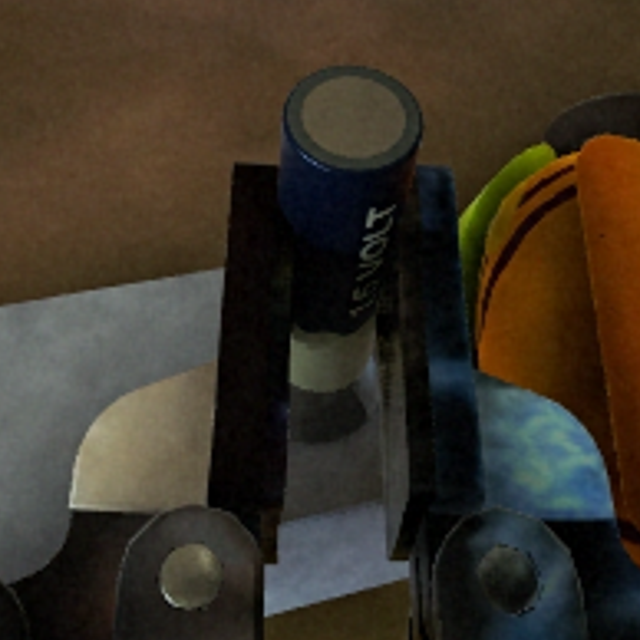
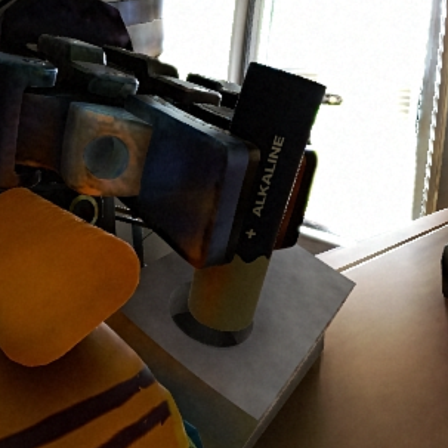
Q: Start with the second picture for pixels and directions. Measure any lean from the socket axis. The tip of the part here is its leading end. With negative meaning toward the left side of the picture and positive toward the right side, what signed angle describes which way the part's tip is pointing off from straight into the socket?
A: +8°
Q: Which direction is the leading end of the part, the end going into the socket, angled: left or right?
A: right
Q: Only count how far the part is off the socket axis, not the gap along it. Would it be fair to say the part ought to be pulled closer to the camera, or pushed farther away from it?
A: pushed
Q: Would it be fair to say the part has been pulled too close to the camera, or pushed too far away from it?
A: pulled
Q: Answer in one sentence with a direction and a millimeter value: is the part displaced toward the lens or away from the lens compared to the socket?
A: It is displaced 3 mm toward the lens.
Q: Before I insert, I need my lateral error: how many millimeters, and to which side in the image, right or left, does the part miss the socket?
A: 2 mm, right
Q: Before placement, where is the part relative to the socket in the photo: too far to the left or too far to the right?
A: It's too far to the right.
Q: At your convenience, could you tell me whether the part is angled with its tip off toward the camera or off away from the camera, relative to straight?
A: Toward
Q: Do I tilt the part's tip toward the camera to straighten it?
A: No.
